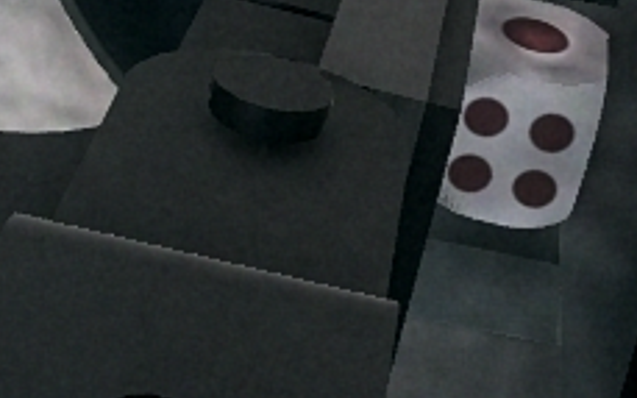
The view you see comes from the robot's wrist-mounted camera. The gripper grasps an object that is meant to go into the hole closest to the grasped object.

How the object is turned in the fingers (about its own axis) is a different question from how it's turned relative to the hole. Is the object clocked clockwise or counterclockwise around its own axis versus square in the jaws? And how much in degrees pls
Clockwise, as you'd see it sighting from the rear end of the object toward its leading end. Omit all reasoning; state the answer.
counterclockwise, 0.8°
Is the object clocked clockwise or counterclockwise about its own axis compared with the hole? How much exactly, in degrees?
clockwise, 0.9°
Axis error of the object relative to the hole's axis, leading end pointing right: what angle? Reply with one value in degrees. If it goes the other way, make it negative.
0.0
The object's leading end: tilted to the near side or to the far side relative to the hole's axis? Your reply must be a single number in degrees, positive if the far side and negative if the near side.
-14.1
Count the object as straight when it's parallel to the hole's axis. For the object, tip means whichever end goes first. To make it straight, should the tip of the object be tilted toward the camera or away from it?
The tip should be tilted 14.1° away from the camera.
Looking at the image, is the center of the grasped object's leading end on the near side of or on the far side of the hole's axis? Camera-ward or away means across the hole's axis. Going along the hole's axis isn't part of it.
far side
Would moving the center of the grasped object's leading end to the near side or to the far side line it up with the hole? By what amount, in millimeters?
near side, 3.4 mm
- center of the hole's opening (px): (481, 252)
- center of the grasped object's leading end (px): (492, 180)
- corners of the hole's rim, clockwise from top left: (396, 163), (583, 201), (573, 348), (372, 308)
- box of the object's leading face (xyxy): [403, 118, 575, 246]
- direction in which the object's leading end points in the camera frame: [-0.24, 0.86, 0.45]
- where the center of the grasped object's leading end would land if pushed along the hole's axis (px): (483, 213)
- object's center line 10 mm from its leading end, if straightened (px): (525, 69)
